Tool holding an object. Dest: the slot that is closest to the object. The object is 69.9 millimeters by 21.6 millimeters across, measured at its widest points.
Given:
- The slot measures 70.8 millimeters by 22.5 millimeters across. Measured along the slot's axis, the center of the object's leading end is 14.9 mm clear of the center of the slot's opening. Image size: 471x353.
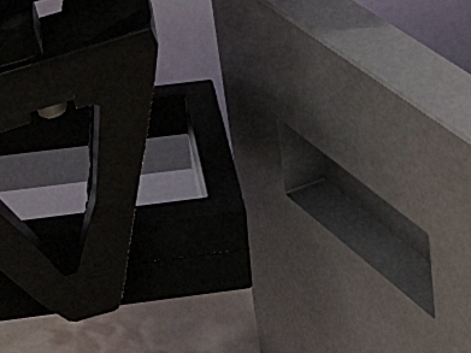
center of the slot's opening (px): (351, 212)
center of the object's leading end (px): (231, 177)
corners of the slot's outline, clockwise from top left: (275, 115), (428, 234), (435, 320), (285, 194)
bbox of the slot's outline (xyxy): [275, 115, 435, 320]
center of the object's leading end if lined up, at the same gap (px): (296, 233)
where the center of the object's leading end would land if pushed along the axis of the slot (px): (285, 158)
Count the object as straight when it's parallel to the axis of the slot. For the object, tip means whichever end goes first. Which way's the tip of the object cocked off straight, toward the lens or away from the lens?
Toward
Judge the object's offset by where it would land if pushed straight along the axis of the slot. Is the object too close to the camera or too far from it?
Too far
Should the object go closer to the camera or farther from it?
Closer
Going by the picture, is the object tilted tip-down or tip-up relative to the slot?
tip-down
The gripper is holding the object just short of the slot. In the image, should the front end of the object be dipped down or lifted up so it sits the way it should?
up
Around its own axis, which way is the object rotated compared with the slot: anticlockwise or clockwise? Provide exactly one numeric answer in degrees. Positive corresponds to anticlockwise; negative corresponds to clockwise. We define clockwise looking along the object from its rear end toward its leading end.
0
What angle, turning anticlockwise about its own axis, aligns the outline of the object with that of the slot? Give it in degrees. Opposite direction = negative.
0
